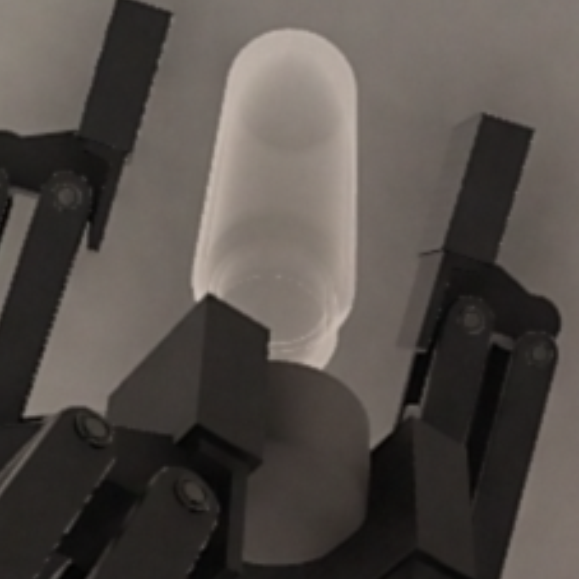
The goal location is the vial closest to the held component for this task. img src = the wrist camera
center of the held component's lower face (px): [276, 423]
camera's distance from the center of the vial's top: 19.9 cm
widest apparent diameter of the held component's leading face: 188 px
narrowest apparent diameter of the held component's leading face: 128 px
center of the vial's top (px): [268, 335]
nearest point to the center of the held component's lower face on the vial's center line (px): [260, 415]
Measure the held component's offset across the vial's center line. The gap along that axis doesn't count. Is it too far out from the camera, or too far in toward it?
Too far out from the camera, 0.8 mm.
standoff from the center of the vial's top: 18.1 mm
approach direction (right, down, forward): [0.03, -0.54, 0.84]
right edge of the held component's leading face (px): [370, 431]
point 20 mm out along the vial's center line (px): [260, 424]
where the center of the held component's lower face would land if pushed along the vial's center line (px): [282, 342]
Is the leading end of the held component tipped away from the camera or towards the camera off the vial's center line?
towards
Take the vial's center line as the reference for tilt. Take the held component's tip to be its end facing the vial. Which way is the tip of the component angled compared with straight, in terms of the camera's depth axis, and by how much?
Toward the camera, 14.5°
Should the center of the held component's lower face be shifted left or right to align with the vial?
left
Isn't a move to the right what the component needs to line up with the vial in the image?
No
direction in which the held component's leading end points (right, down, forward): [0.06, -0.73, 0.68]
